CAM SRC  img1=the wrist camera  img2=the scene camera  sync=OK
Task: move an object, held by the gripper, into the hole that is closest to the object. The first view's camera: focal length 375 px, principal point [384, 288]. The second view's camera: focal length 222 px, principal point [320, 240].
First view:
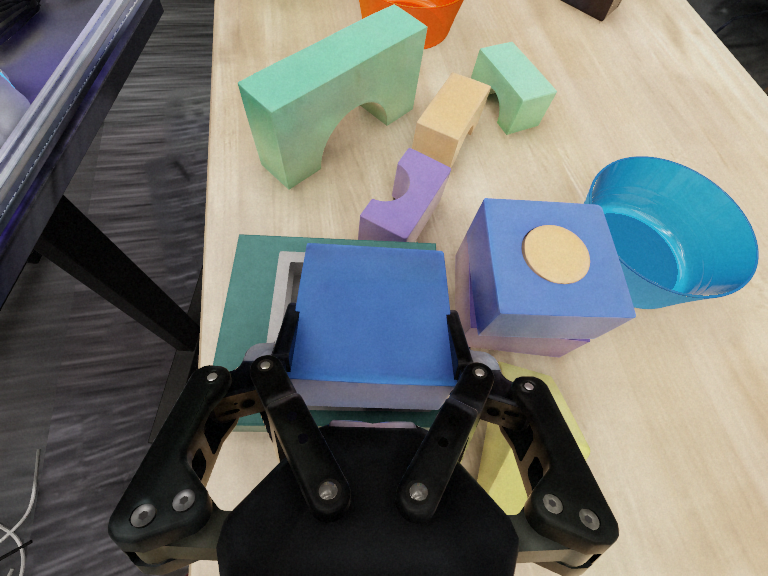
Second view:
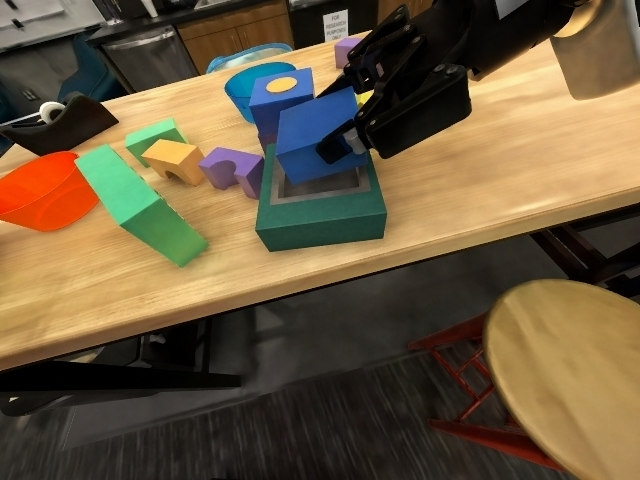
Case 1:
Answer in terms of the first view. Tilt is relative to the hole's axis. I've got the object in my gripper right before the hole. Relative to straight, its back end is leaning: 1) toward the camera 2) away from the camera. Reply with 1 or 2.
2

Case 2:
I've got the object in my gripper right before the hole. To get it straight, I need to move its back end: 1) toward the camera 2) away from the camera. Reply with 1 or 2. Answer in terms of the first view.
1

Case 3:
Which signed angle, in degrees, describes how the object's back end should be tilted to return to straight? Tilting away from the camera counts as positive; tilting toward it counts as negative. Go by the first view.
-10°

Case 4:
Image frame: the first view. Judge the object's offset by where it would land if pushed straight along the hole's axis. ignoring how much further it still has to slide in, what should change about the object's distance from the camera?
make it farther

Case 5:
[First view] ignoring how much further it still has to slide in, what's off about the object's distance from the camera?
it's too close

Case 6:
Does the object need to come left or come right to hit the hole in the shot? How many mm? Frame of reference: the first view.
Left, 11.9 mm
